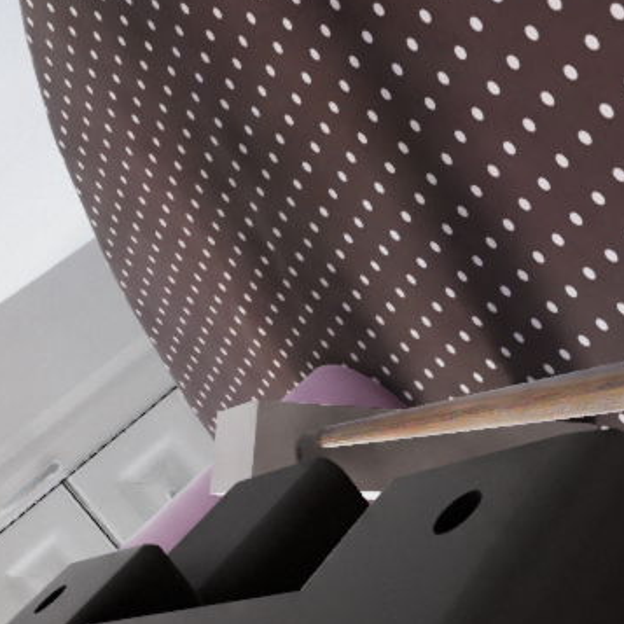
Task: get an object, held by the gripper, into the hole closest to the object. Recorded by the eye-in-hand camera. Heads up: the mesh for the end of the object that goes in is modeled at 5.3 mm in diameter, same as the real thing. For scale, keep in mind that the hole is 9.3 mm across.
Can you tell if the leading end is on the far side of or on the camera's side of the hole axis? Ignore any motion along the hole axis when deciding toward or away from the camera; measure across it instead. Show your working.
Leading end at [324, 437], hole at [312, 450]
Gap along the axis ≈ 3.9 mm
Pushed straight in, it lands at [318, 438]
Its miss has a component of 7.6 px away from the camera
Scale that way ≈ 3.85 px/mm
Offset = 7.6 / 3.85 = 2.0 mm
Final answer: far side
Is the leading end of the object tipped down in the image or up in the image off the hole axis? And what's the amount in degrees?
up, 1°
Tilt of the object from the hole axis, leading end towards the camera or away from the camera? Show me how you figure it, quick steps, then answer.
If it were straight, the object would be seen about 23° from end-on
It's seen about 26° from end-on
Its tail end leans 26 - 23 = 3° away from the camera, so its leading end points towards the camera
Final answer: towards
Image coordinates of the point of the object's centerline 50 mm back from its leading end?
[429, 418]
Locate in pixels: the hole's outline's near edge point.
[294, 454]
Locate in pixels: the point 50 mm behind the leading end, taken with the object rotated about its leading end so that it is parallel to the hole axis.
[418, 416]
